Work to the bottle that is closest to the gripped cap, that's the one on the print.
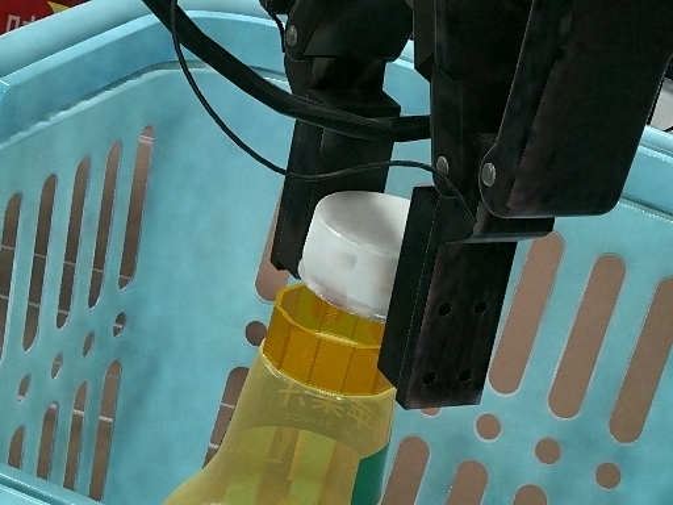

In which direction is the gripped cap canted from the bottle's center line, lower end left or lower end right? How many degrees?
0°
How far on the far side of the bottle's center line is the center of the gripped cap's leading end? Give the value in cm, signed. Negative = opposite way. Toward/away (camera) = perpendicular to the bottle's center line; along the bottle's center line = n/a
0.11
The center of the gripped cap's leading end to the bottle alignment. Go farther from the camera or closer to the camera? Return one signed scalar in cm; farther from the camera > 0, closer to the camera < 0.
-0.11
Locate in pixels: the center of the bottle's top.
(343, 315)
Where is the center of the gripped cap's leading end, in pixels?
(378, 289)
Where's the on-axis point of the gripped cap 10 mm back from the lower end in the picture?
(389, 250)
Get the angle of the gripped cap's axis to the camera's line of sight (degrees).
68
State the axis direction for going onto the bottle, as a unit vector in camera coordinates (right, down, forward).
[-0.24, 0.89, 0.38]
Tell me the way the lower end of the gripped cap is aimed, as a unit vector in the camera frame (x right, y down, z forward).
[-0.25, 0.90, 0.37]
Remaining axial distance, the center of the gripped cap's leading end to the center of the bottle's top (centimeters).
0.83 cm
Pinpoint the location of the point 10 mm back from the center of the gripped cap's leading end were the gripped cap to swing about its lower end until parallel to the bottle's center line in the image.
(389, 251)
